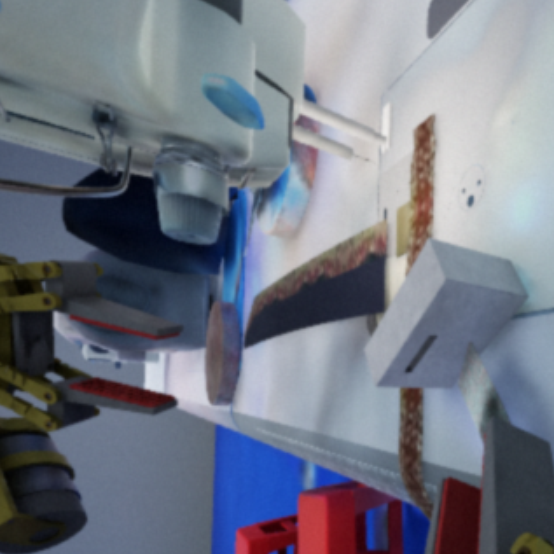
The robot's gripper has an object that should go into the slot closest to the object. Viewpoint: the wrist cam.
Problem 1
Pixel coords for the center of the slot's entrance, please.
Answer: (420, 354)
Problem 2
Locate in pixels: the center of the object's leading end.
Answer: (464, 363)
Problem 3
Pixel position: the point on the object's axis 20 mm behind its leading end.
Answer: (476, 394)
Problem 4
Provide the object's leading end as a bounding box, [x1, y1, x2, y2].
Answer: [457, 341, 471, 383]
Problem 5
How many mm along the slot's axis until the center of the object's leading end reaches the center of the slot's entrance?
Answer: 13.2 mm
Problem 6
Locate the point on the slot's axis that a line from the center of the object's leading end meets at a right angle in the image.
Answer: (427, 377)
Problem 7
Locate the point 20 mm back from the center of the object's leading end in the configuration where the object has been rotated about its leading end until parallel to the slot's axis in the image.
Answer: (478, 400)
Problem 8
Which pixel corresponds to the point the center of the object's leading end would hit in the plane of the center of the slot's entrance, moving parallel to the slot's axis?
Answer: (455, 341)
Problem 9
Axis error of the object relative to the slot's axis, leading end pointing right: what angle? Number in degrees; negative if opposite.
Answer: 1
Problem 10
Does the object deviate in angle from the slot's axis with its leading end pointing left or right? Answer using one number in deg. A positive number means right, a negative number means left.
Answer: 1
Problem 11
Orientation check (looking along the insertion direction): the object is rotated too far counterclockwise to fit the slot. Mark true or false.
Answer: True
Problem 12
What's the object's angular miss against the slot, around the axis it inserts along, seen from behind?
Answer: 14 degrees counterclockwise
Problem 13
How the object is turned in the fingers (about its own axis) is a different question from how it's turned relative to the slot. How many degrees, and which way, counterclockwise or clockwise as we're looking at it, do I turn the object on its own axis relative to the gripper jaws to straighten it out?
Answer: 16 degrees clockwise
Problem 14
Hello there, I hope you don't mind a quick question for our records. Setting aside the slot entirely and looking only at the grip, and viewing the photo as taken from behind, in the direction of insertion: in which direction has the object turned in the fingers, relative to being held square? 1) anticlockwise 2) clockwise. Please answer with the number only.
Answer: 1
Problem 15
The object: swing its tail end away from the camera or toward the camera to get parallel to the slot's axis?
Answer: away
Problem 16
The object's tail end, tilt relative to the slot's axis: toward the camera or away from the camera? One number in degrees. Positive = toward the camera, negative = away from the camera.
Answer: 14
